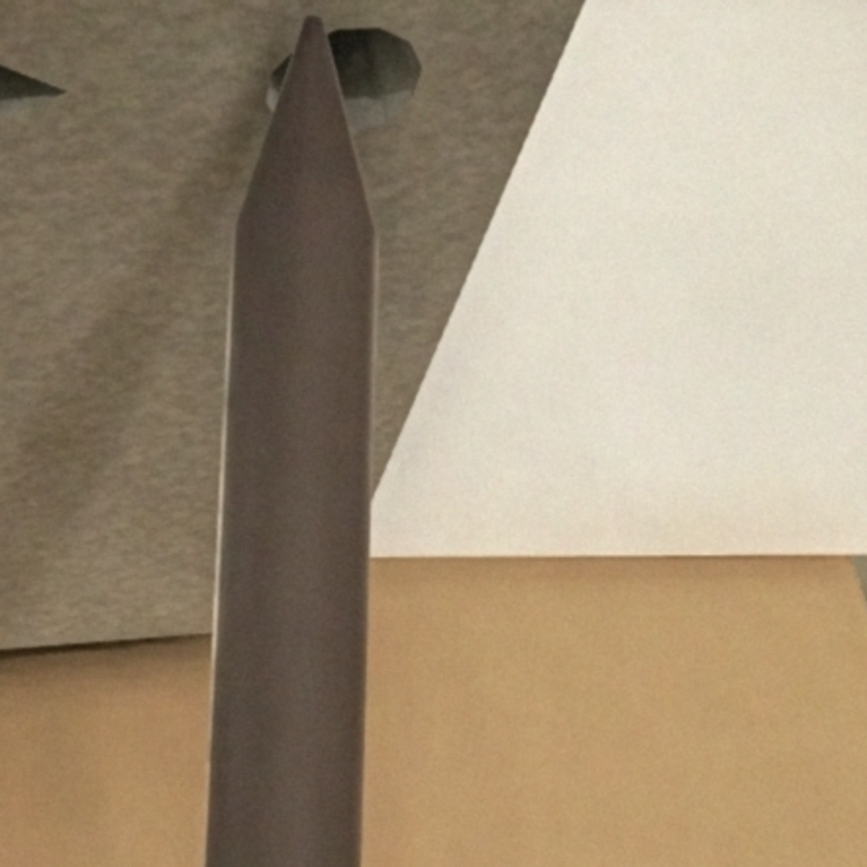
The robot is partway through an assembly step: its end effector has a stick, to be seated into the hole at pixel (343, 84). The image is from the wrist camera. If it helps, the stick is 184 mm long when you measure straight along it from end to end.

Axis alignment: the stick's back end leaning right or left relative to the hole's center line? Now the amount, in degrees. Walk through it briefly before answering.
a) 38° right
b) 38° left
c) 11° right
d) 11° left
Leading end at (313, 17)
30 mm back along its center line: (295, 486)
If it were straight, that would be at (399, 480)
The difference has a component of 102.9 px left
At about 18.29 px/mm, that's 102.9 / 18.29 = 5.6 mm
Its back end leans asin(5.6 / 30) = 11° that way, so its leading end points right
=> d

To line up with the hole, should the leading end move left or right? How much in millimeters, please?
Right, 1.1 mm

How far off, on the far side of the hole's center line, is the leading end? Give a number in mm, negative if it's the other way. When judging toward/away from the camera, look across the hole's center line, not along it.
-8.4
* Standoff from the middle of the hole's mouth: 1.6 mm
